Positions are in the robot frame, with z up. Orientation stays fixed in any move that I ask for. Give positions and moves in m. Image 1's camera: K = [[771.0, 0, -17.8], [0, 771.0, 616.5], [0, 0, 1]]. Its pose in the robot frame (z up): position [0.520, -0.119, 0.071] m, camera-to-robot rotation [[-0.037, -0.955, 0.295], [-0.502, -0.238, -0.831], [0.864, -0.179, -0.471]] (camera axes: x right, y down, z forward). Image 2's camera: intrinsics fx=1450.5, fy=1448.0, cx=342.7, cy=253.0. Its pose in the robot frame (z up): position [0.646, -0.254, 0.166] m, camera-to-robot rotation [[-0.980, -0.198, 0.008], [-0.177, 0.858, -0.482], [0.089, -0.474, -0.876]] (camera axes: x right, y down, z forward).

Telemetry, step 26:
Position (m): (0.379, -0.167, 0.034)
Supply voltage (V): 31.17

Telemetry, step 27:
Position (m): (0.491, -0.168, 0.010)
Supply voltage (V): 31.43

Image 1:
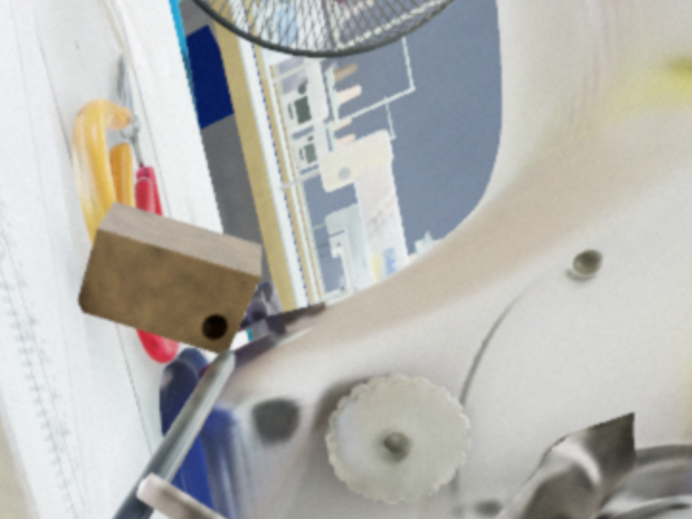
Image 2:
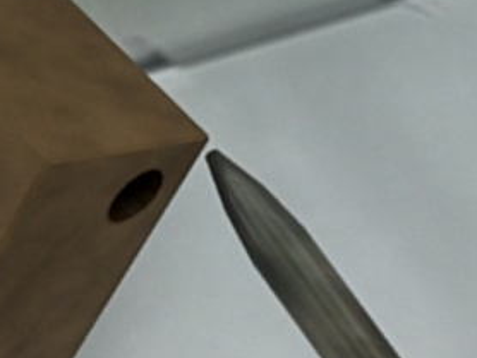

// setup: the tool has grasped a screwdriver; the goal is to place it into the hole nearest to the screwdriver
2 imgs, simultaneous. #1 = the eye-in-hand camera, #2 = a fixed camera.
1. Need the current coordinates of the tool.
(0.491, -0.168, 0.010)
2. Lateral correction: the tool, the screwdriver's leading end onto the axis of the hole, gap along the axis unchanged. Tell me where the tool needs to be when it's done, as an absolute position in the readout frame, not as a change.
(0.496, -0.162, 0.007)
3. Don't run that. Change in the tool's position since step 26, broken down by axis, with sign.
(0.112, -0.001, -0.024)
